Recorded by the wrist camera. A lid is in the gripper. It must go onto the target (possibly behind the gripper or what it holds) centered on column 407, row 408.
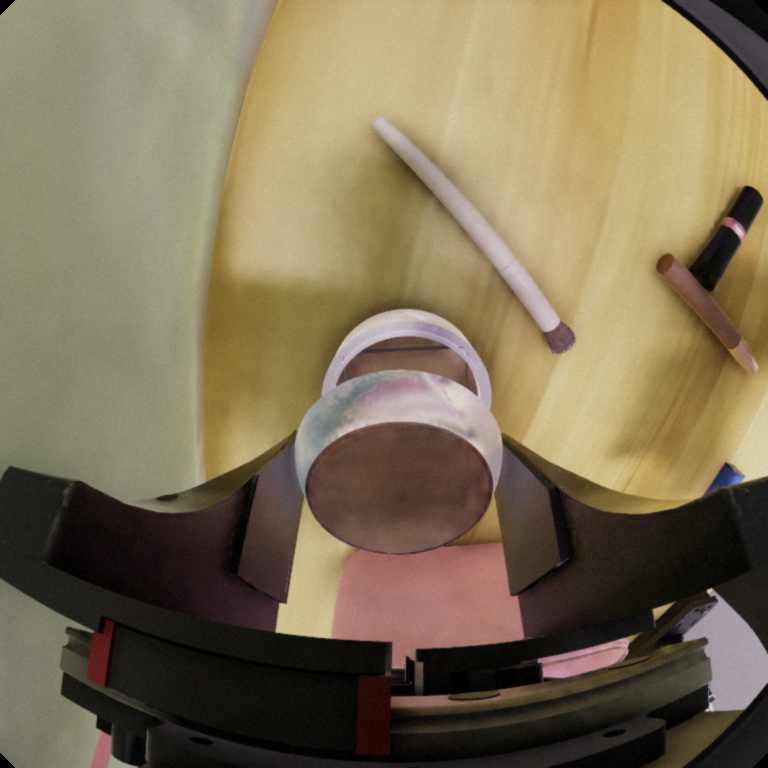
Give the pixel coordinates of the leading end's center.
(398, 465)

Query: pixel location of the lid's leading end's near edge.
(394, 369)

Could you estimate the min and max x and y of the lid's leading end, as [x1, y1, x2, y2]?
[294, 370, 502, 531]

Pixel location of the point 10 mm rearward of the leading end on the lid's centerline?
(399, 484)

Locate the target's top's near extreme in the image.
(404, 331)

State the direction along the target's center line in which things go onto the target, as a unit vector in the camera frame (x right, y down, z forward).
[0.03, -0.41, 0.91]

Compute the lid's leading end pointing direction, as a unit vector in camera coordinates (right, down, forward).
[0.02, -0.47, 0.88]

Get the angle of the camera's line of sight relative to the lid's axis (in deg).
40°

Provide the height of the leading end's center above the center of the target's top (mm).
34 mm

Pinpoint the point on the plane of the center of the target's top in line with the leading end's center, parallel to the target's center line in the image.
(398, 418)

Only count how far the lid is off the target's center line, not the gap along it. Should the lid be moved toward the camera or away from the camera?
toward the camera

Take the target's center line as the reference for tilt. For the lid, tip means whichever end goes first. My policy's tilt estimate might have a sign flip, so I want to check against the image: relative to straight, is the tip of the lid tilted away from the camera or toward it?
The tip is tilted toward the camera.
